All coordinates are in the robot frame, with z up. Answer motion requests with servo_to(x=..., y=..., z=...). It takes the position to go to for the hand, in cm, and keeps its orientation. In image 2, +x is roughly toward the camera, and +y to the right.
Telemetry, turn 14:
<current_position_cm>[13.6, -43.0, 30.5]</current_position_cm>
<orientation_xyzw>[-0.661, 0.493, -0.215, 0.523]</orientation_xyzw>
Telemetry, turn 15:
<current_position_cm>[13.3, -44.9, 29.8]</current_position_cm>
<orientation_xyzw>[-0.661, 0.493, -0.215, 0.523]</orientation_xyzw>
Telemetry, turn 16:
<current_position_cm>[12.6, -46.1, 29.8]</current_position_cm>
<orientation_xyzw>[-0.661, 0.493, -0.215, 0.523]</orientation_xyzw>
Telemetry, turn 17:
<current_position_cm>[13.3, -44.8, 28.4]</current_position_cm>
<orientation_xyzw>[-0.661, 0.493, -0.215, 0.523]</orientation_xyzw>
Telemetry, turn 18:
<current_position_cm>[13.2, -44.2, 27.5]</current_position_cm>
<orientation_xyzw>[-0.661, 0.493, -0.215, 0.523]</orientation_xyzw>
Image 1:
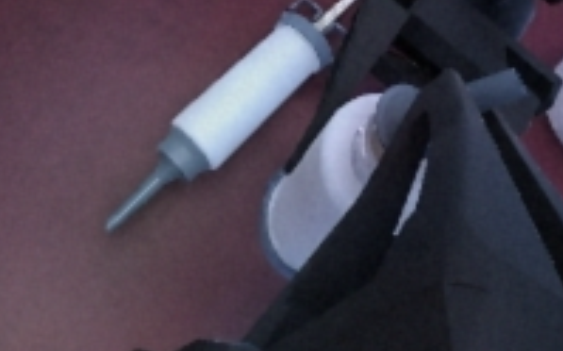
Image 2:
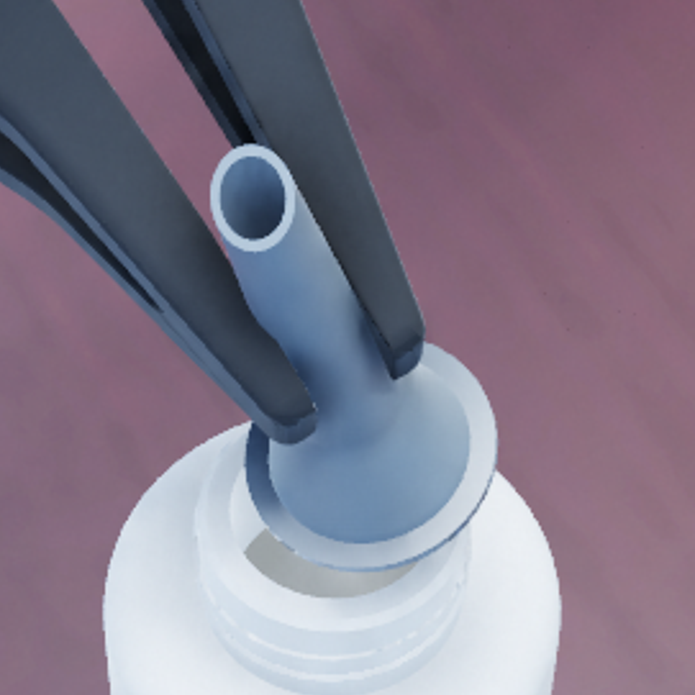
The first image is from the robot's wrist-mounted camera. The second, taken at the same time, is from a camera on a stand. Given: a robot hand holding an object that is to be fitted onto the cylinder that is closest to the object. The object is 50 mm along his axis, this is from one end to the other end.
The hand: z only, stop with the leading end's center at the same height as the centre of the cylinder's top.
servo_to(x=13.2, y=-44.2, z=26.5)
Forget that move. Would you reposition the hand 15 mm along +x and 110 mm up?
servo_to(x=14.7, y=-44.2, z=38.5)
